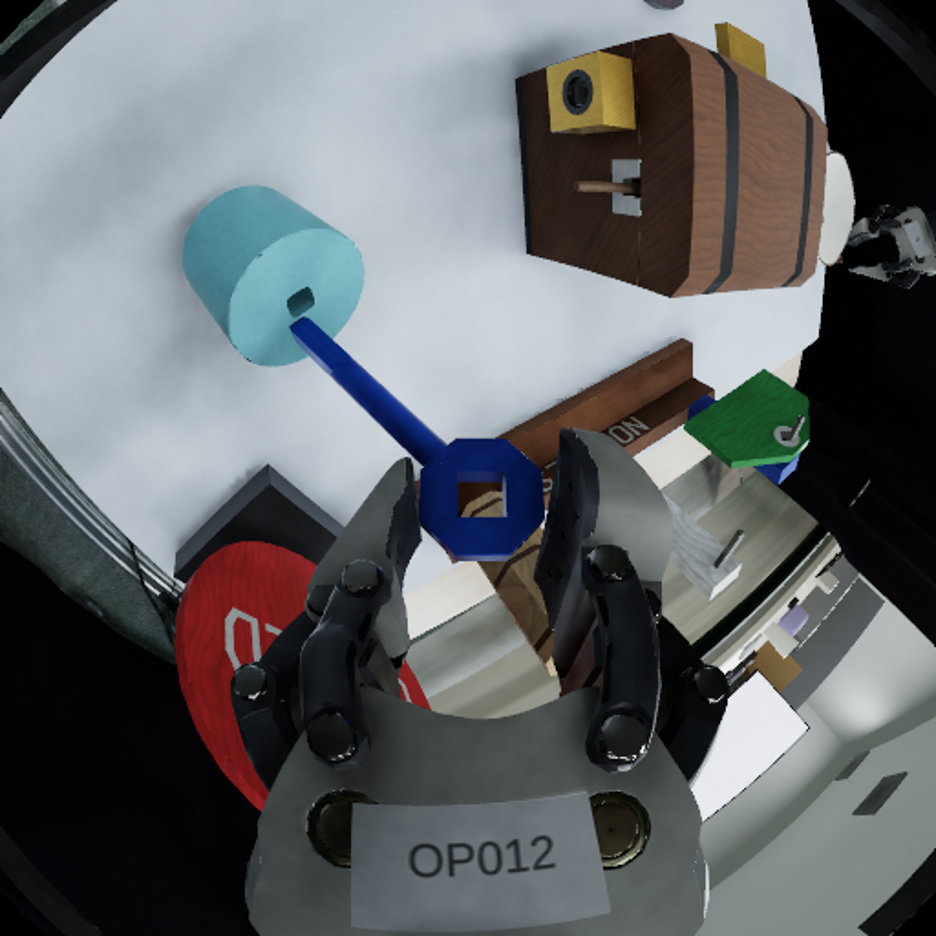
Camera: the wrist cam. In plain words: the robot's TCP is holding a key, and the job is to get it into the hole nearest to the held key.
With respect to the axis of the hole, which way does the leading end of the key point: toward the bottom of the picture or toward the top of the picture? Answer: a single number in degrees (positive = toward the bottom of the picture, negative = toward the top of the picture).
+1.8

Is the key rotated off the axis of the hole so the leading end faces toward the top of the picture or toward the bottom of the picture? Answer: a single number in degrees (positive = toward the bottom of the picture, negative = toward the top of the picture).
+1.8

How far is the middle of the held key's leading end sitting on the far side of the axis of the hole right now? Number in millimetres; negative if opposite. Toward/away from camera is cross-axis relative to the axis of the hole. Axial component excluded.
-0.4

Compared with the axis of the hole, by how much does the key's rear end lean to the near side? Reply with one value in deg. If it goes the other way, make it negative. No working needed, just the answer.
-0.9
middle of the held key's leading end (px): (297, 326)
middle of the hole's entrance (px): (301, 302)
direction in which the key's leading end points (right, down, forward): [-0.71, -0.65, 0.26]
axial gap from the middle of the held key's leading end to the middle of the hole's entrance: 8.5 mm
